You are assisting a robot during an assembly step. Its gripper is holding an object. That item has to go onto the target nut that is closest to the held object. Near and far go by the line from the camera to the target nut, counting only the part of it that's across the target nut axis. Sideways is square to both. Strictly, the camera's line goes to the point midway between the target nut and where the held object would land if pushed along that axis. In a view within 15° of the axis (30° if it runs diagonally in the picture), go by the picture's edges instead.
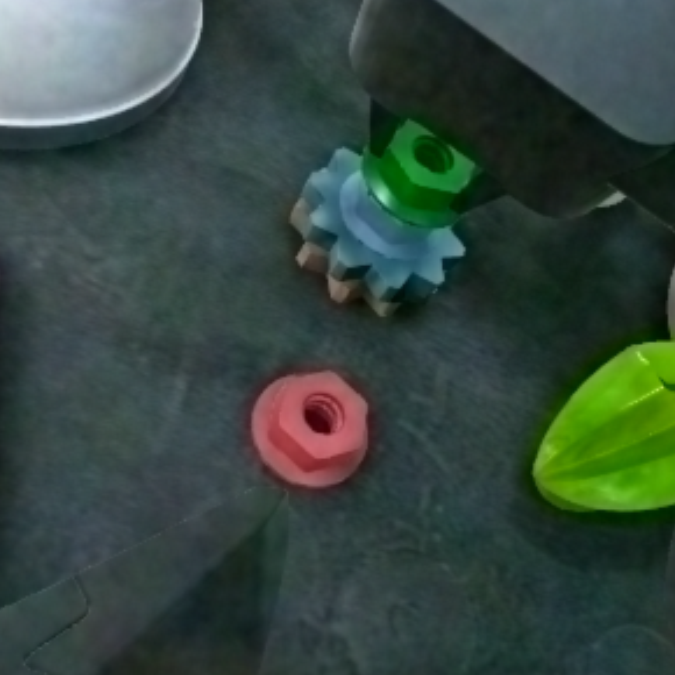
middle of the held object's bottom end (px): (415, 180)
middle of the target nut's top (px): (406, 191)
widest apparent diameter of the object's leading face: 119 px
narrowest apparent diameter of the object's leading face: 84 px
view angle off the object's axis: 45°
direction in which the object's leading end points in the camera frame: [-0.41, 0.45, 0.79]
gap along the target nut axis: 9 mm
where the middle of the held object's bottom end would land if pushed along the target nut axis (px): (403, 197)
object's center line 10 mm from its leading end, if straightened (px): (430, 159)

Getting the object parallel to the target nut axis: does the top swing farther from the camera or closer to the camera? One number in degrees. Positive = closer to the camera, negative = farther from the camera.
-1
